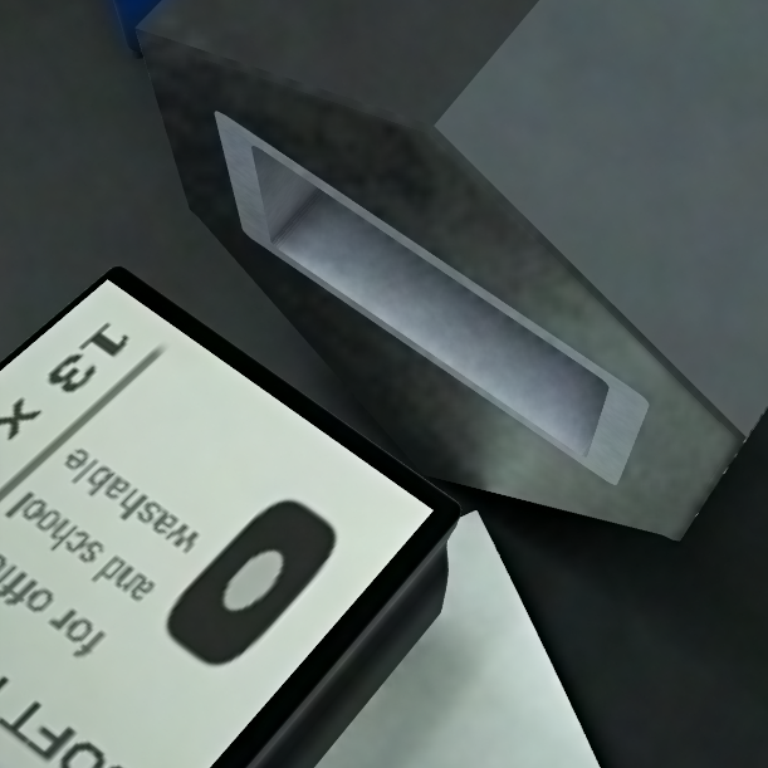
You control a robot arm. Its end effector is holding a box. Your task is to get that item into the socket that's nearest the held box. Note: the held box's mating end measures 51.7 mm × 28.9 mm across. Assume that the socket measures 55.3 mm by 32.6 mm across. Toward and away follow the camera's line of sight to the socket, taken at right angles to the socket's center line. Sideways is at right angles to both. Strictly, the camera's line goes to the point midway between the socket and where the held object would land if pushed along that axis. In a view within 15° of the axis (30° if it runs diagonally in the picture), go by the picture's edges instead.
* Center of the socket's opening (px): [426, 308]
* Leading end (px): [287, 438]
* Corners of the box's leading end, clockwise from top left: [119, 255], [468, 505], [445, 609], [134, 381]
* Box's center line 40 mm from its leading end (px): [37, 692]
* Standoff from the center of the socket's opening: 26.6 mm
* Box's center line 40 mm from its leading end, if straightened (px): [60, 719]
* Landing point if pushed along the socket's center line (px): [418, 274]
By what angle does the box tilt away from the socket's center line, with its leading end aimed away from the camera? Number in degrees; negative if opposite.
11.2
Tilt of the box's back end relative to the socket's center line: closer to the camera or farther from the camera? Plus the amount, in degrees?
Closer, 11.2°
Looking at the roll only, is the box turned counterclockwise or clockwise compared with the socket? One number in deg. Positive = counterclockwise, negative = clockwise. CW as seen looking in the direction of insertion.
4.2
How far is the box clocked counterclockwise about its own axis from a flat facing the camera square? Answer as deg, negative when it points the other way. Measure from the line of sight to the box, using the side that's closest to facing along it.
19.5
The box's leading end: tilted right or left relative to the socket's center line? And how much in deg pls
Right, 5.3°
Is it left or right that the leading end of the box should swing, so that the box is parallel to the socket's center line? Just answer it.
Left
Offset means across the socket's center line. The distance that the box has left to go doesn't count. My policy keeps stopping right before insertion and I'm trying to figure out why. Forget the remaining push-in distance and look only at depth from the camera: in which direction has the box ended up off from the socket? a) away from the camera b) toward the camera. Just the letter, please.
b
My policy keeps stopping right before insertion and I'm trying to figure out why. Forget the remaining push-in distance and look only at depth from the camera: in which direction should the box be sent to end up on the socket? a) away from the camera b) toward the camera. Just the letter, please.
a
